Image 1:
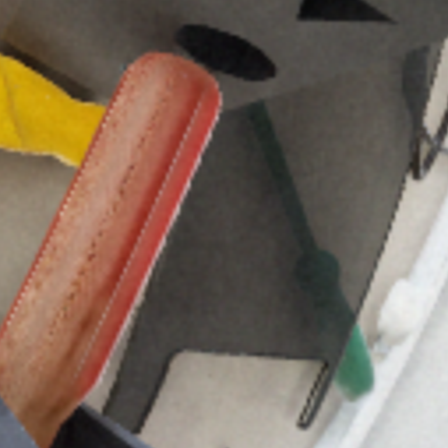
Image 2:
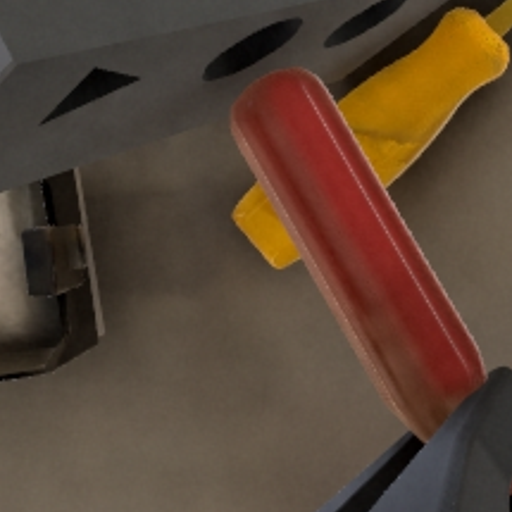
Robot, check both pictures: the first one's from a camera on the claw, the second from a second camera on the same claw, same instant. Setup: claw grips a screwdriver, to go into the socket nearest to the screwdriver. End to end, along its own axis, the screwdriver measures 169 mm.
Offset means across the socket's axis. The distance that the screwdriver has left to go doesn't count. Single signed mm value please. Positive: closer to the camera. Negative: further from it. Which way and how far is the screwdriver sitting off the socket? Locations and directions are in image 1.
-2.5

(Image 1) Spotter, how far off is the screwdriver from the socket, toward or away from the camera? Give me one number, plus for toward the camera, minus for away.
-2.5 mm

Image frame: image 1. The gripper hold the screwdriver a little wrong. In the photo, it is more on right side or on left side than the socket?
Left side

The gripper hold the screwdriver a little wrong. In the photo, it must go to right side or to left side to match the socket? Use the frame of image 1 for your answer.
Right side

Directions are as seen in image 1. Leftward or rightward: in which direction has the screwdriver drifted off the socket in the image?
Leftward
